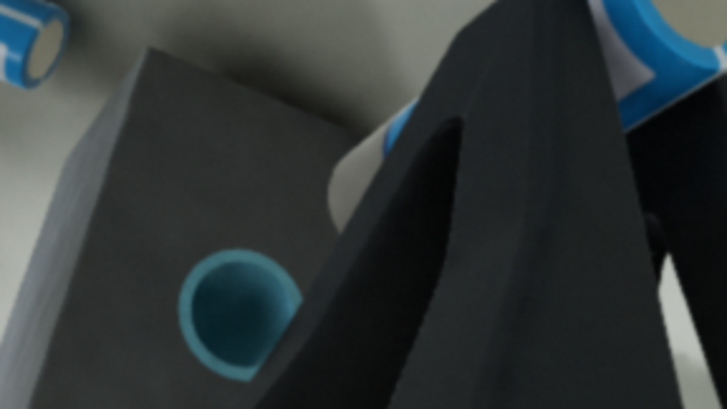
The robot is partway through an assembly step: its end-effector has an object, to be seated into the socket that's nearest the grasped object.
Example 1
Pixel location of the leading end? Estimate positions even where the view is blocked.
(376, 211)
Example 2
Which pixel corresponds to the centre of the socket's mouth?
(244, 313)
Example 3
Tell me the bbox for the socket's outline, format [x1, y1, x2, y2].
[191, 261, 294, 367]
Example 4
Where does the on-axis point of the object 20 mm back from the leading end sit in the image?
(476, 140)
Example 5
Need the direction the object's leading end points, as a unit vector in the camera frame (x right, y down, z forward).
[-0.56, 0.41, 0.72]
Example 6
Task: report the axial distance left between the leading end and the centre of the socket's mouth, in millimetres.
34.5
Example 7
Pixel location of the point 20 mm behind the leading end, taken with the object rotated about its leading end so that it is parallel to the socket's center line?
(475, 139)
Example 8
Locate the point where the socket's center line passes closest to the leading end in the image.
(367, 224)
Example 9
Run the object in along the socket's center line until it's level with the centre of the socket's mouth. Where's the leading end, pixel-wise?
(252, 301)
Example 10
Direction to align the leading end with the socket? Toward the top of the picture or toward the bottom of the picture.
down
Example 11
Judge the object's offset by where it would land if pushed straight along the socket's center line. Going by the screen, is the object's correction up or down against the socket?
The correction is down on the screen.
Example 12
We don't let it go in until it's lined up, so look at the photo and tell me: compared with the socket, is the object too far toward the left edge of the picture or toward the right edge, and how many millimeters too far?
Toward the right edge, 1.0 mm
